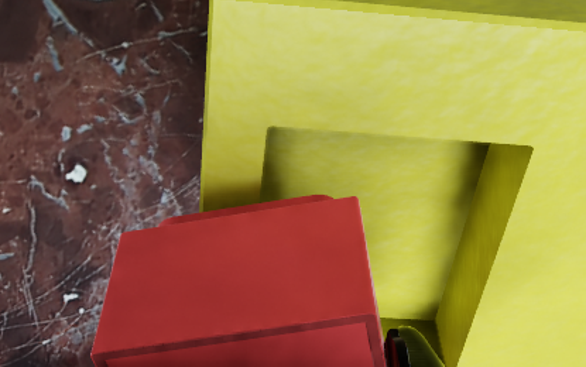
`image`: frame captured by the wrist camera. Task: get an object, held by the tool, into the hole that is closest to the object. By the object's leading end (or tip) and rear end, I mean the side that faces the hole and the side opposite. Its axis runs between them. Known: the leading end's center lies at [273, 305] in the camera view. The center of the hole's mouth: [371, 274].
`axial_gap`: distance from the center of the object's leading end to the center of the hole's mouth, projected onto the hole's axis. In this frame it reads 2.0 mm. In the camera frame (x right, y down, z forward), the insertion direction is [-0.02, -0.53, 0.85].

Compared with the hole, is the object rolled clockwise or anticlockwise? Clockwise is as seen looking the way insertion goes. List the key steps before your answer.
Across its leading end, its midline runs from [189, 317] to [358, 292]
Matched to the hole, that would run from [186, 301] to [357, 309]
So it's rolled about 16° anticlockwise
So: anticlockwise

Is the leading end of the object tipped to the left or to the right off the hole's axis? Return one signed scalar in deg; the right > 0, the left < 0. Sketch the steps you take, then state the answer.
Leading end at [273, 305]
10 mm back along its center line: [273, 361]
If it were straight, that would be at [272, 360]
The difference has a component of 0.6 px to the right
At about 7.01 px/mm, that's 0.6 / 7.01 = 0.1 mm
Its rear end leans asin(0.1 / 10) = 1° that way, so its leading end points to the left
So: -1

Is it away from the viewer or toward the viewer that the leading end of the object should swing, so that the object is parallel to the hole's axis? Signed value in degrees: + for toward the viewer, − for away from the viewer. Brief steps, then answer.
Leading end at [273, 305]
10 mm back along its center line: [273, 361]
If it were straight, that would be at [272, 360]
The difference has a component of 0.4 px away from the viewer
At about 4.53 px/mm, that's 0.4 / 4.53 = 0.1 mm
Its rear end leans asin(0.1 / 10) = 1° that way, so its leading end points toward the viewer
So: -1

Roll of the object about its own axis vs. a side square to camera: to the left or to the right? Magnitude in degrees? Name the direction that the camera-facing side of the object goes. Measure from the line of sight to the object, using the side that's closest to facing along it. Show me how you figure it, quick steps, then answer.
Across its leading end, its midline runs from [189, 317] to [358, 292]
Square to the camera, that would run from [186, 306] to [358, 304]
So it's rolled about 11° to the left
So: 11° left

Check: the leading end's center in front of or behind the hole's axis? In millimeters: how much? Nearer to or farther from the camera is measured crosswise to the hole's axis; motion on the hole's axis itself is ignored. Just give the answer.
3.3 mm behind

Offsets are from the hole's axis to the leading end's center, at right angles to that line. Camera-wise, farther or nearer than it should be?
Farther

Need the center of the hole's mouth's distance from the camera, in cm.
11.5 cm

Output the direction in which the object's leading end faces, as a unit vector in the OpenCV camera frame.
[-0.03, -0.54, 0.84]

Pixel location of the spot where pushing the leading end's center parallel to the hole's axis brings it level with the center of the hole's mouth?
[273, 295]
